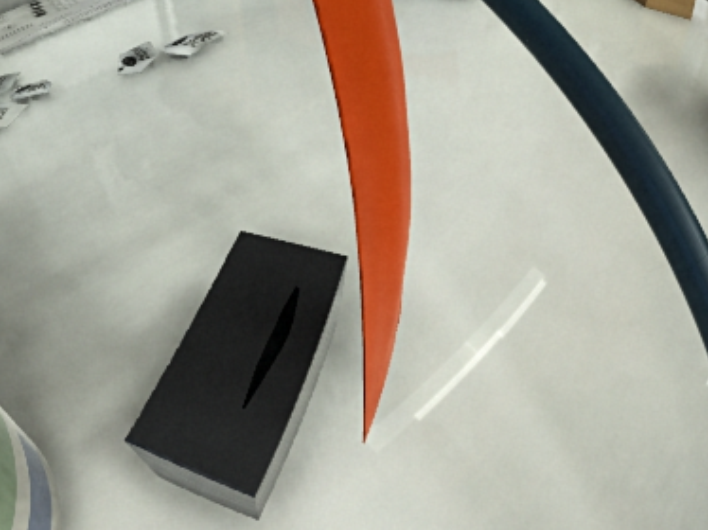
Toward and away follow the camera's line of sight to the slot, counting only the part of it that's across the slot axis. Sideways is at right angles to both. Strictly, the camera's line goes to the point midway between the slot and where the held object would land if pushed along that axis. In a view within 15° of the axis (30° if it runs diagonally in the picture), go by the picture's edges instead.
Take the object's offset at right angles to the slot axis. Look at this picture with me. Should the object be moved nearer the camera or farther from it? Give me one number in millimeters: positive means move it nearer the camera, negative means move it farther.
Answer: -3.4 mm
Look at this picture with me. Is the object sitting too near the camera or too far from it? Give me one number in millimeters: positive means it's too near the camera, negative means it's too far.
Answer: +3.4 mm
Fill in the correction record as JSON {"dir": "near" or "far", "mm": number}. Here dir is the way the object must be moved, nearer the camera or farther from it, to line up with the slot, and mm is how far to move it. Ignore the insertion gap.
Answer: {"dir": "far", "mm": 3.4}
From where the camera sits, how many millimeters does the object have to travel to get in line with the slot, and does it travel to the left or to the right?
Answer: 20.3 mm, to the left
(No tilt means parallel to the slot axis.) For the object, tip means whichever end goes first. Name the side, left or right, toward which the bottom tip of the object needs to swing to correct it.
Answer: left
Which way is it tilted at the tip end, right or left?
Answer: right
